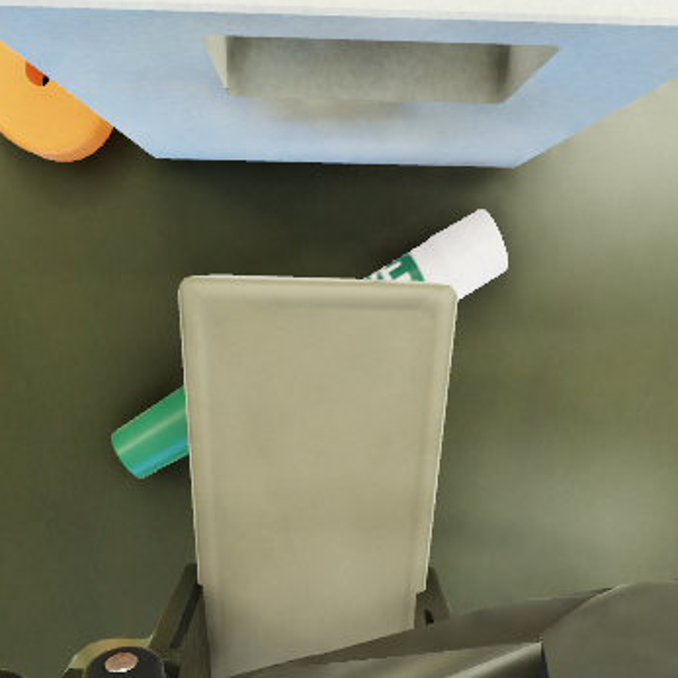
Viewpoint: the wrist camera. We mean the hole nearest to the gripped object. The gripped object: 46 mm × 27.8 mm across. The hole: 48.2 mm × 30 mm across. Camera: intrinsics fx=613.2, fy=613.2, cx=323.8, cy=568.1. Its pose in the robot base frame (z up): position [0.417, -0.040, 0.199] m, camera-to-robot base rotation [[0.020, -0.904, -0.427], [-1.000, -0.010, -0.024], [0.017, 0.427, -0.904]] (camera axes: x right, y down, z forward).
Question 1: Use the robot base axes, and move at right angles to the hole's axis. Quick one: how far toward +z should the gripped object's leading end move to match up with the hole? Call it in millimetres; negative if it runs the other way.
5.2

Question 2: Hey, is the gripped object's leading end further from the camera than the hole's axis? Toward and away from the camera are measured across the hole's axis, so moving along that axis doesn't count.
yes

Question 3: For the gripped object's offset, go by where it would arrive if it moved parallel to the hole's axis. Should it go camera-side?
Yes.

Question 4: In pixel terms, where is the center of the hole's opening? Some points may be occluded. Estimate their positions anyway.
(373,74)

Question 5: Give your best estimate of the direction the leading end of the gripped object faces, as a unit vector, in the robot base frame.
[1.00, -0.01, 0.01]

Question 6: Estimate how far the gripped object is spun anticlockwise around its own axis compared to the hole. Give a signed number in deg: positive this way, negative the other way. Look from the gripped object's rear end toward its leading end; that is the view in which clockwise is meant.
1

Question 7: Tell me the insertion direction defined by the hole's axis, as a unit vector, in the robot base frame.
[1.00, 0.00, 0.00]

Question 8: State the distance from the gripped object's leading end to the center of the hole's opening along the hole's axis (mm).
28.6

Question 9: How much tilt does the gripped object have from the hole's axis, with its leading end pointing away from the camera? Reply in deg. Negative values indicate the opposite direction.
-1

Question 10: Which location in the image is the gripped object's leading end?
(319,278)

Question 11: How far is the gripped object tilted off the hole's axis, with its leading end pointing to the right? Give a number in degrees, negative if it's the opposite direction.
1

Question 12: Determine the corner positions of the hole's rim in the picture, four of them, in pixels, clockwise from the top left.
(199,34), (564,45), (502,104), (228,96)

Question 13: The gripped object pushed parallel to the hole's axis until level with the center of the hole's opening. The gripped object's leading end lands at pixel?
(322,82)

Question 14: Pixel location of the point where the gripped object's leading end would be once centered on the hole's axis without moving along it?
(364,279)

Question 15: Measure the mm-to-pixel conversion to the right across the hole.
6.5

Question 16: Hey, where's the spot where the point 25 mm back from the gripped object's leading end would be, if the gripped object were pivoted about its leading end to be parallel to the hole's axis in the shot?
(317,417)
